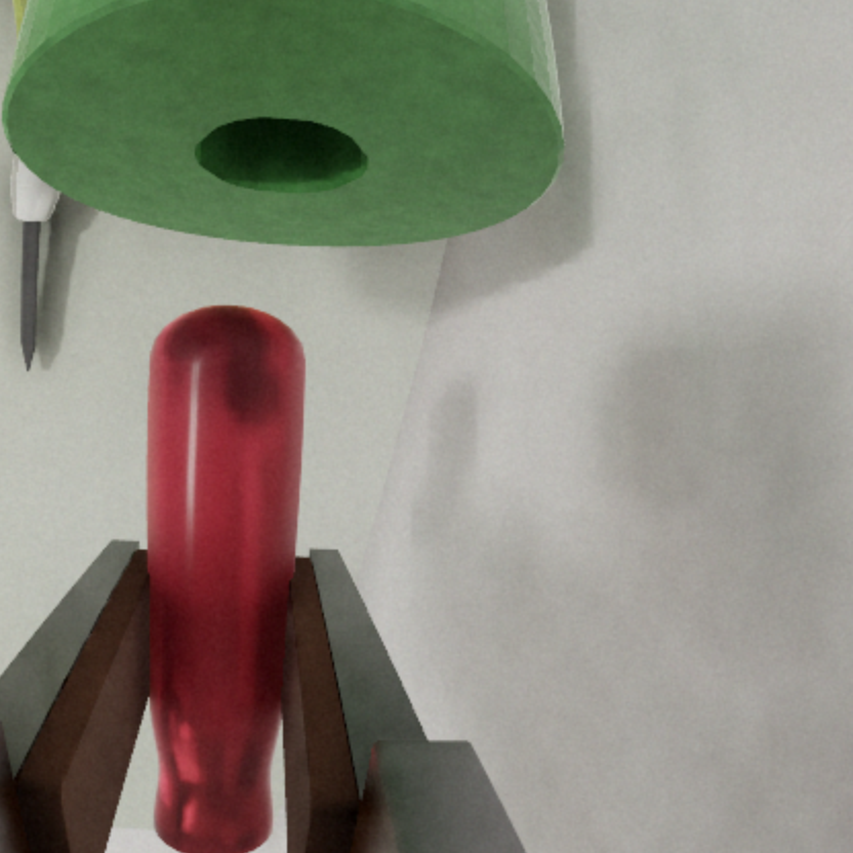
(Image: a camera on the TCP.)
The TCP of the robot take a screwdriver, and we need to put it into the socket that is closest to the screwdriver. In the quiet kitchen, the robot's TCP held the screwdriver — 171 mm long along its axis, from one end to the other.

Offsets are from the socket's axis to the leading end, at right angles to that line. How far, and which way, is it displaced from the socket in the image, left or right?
4.8 mm left
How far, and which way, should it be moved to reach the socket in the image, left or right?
4.8 mm right
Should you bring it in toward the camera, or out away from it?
Out away from it
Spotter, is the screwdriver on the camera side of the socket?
Yes
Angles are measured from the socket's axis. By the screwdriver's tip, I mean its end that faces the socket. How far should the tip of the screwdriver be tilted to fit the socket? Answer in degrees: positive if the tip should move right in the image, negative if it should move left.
+2°
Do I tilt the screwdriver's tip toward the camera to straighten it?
No.
